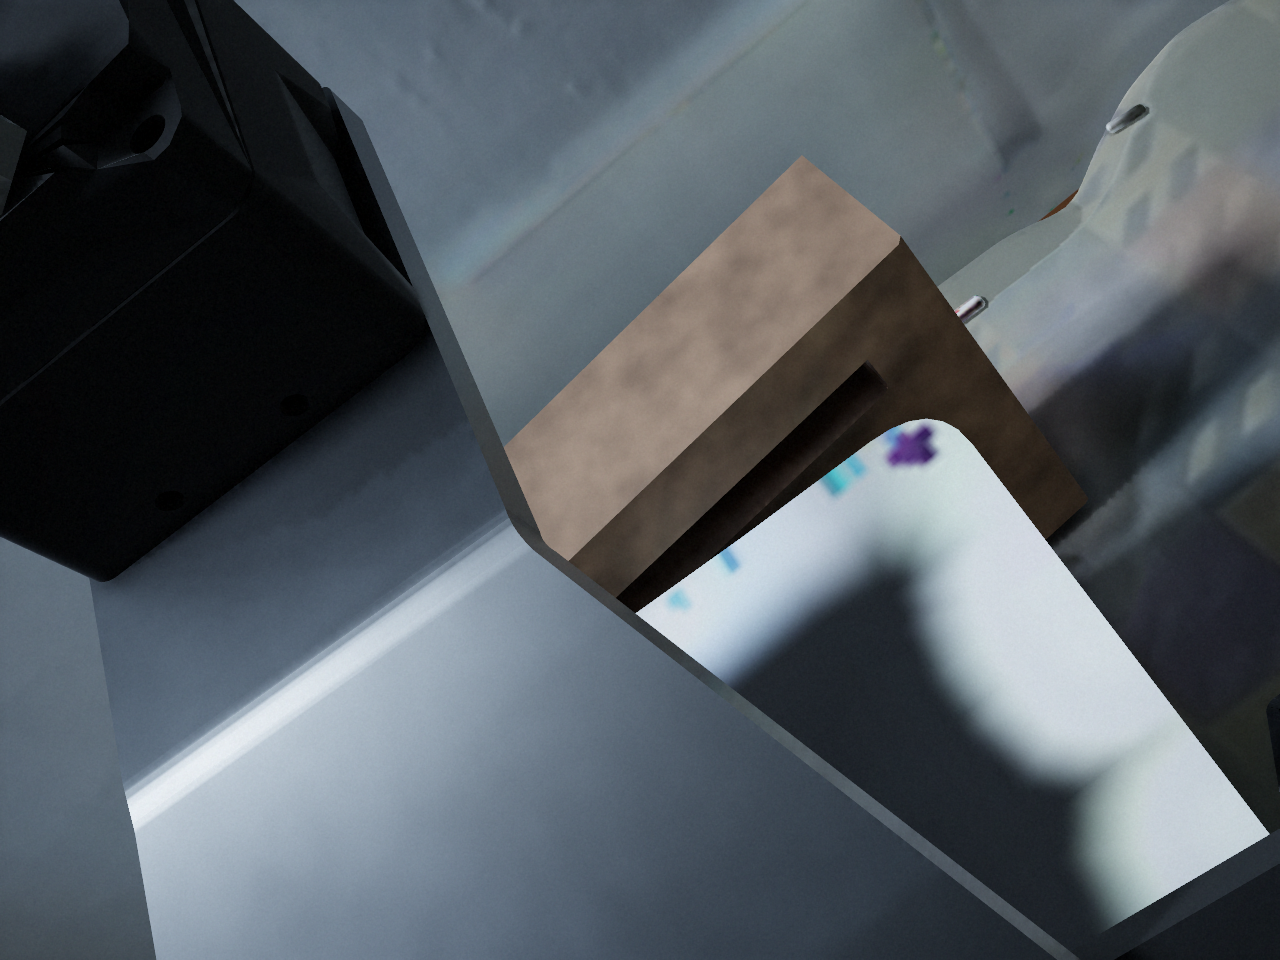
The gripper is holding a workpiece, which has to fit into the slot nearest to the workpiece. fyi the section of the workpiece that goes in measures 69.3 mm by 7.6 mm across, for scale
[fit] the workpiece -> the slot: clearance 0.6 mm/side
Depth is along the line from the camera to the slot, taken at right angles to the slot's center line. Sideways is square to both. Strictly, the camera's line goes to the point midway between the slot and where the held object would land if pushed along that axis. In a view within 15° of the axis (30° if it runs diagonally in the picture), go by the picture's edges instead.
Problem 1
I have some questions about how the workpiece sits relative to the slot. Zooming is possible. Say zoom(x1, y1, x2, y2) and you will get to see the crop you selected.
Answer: zoom(430, 150, 1180, 900)
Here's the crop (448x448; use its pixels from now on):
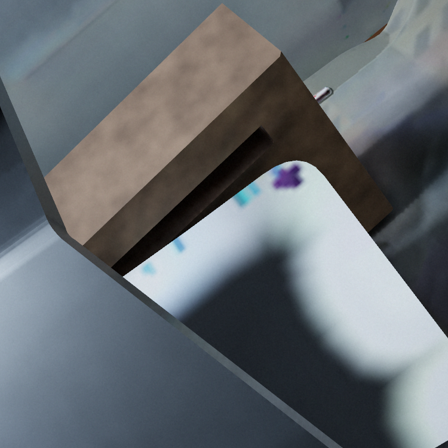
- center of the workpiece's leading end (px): (194, 235)
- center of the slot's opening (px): (165, 231)
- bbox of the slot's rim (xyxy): [56, 124, 275, 329]
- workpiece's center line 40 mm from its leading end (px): (261, 361)
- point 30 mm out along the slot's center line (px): (228, 312)
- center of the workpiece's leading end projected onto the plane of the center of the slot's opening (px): (186, 226)
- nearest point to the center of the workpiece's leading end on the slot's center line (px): (172, 240)
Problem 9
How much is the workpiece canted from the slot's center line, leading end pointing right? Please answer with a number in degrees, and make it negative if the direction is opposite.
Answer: 9
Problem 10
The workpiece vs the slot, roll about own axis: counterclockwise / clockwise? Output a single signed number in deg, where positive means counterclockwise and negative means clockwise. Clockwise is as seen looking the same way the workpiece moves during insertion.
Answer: -1
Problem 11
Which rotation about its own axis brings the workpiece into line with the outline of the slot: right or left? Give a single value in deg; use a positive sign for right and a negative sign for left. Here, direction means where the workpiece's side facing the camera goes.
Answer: -1
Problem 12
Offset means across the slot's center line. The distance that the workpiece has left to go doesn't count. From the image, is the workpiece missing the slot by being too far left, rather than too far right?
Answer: No
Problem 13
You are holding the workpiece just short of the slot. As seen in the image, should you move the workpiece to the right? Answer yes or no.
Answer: No
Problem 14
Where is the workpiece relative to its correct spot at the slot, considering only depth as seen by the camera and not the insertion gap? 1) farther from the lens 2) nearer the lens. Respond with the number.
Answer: 1
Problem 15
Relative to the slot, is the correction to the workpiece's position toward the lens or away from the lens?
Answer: Toward the lens
